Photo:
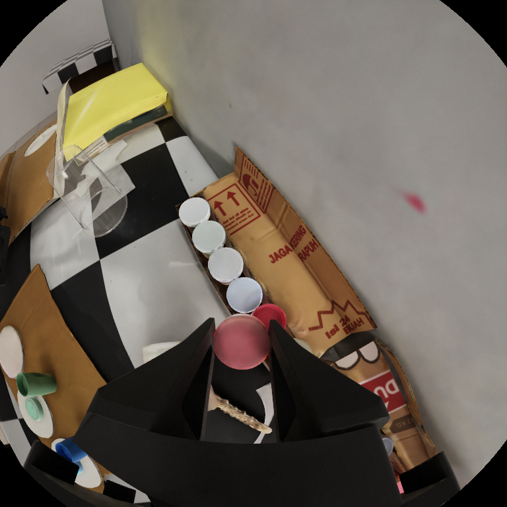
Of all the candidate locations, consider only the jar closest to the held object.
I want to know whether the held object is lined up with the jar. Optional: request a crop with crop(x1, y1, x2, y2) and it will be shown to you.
crop(150, 260, 300, 410)
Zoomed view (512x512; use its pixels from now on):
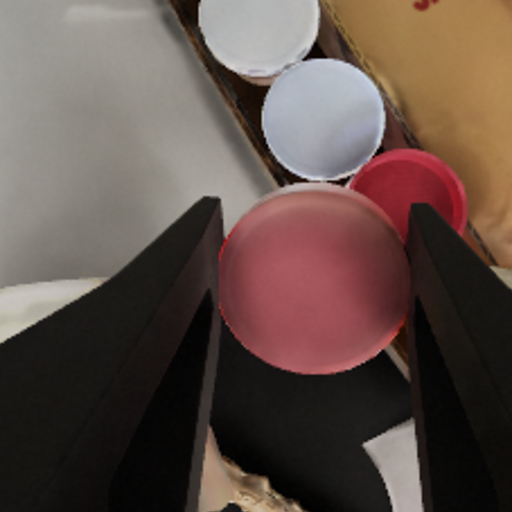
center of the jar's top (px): [406, 209]
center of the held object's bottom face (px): [315, 271]
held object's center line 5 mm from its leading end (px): [314, 279]
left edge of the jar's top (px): [344, 209]
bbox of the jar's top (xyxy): [344, 149, 466, 270]
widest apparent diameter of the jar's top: 123 px
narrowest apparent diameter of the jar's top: 121 px
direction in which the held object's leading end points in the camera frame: [-0.03, 0.14, 0.99]
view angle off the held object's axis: 15 degrees
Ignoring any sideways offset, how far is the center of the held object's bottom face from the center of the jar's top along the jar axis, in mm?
Can't tell exactly when looking along the axis: about 19 to 36 mm. A look from the side would settle it.
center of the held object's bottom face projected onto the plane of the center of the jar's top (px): [312, 270]
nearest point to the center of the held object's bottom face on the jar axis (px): [428, 198]
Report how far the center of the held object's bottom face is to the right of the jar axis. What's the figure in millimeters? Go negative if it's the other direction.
-19
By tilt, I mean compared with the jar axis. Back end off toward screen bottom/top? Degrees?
Toward screen bottom, 14°
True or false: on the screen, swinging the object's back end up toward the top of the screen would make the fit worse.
False
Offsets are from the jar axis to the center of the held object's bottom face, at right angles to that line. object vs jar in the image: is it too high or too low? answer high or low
low
